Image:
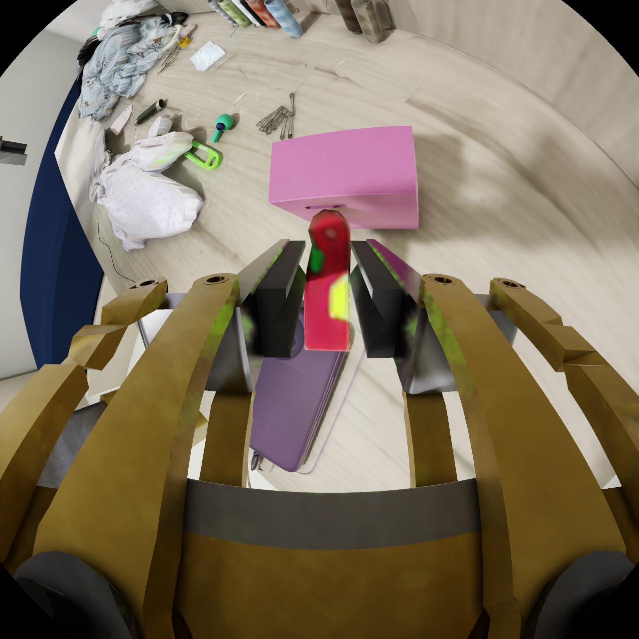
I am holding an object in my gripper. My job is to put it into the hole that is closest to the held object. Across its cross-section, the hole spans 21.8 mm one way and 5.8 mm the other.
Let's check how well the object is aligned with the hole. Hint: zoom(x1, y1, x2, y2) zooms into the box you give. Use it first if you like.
zoom(190, 150, 430, 390)
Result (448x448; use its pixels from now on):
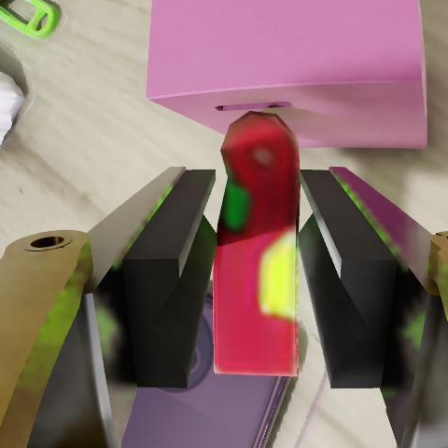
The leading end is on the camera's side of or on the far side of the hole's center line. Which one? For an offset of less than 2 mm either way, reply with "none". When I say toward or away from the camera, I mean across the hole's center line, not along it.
Camera's side
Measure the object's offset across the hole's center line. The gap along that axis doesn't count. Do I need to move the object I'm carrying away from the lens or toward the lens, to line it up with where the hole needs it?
I need to move it away from the lens.
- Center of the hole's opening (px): [253, 106]
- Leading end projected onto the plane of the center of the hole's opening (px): [260, 102]
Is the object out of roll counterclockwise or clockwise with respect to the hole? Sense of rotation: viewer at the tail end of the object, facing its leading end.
Clockwise
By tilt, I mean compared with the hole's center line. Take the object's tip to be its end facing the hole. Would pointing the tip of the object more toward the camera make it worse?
Yes
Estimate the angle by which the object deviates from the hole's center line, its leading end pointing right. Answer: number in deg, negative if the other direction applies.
-1
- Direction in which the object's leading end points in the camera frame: [0.00, -0.96, -0.27]
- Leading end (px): [260, 111]
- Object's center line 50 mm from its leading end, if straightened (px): [255, 304]
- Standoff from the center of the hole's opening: 2.5 mm
